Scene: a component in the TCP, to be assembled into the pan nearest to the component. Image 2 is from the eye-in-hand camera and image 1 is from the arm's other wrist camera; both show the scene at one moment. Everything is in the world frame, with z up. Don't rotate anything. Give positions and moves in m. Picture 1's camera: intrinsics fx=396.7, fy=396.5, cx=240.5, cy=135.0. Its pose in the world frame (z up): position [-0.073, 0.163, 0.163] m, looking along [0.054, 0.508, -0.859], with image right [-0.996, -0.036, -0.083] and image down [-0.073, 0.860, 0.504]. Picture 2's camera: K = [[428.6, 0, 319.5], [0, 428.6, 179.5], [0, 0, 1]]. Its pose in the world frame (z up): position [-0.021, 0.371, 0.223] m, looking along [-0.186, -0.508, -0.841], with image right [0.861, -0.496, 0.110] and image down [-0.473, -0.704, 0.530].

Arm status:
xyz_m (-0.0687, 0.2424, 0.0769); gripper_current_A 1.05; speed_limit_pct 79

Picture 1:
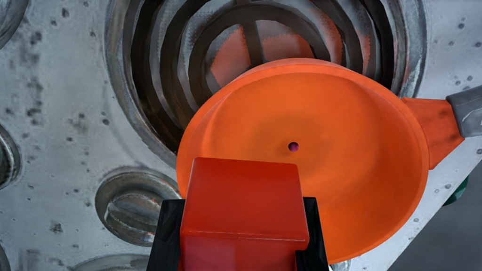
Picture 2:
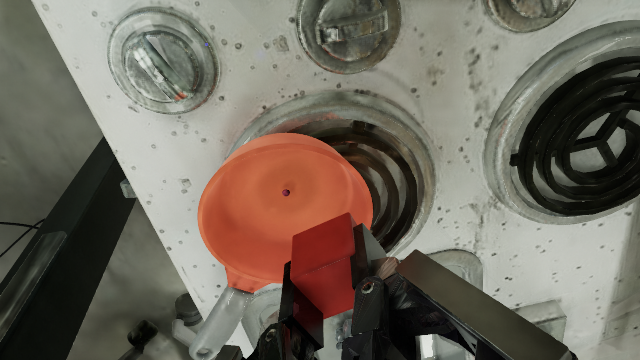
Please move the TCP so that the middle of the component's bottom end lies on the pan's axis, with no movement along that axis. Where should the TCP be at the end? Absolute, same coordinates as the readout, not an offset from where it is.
(-0.0881, 0.2518, 0.0769)

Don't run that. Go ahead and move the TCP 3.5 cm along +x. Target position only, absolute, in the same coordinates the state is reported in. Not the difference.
(-0.0337, 0.2424, 0.0769)

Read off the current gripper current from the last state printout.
1.05 A
